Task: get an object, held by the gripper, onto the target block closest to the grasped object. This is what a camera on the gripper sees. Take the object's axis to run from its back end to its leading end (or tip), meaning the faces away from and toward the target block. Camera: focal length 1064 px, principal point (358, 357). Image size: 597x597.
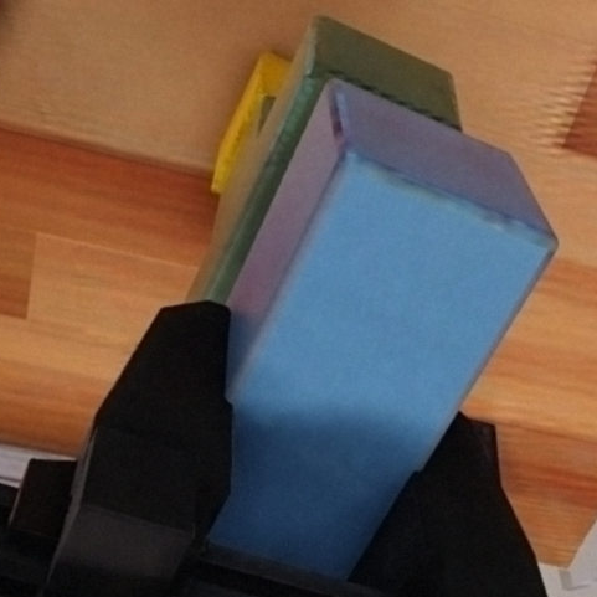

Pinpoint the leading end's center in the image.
(297, 365)

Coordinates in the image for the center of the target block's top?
(289, 294)

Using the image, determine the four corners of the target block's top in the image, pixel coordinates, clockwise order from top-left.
(310, 63), (467, 134), (274, 471), (142, 426)

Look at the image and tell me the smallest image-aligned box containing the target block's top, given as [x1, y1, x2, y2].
[142, 63, 467, 471]

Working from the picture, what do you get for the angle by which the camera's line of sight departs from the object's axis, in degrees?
33

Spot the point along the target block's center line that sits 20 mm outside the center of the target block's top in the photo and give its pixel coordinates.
(285, 355)

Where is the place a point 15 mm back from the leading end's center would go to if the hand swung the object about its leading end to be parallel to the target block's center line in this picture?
(294, 426)

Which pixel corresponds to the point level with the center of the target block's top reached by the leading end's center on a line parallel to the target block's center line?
(303, 243)

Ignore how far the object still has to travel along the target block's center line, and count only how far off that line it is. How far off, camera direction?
12 mm too close to the camera.

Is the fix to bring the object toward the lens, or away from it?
Away from the lens, 12 mm.

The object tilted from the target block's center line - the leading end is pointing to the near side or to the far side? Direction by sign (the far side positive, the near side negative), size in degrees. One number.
4

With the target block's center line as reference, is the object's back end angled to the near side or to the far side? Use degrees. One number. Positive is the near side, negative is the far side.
4

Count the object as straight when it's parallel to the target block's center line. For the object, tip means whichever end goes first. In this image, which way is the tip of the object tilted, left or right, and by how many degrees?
Left, 3 degrees

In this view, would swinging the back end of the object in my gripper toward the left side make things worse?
No
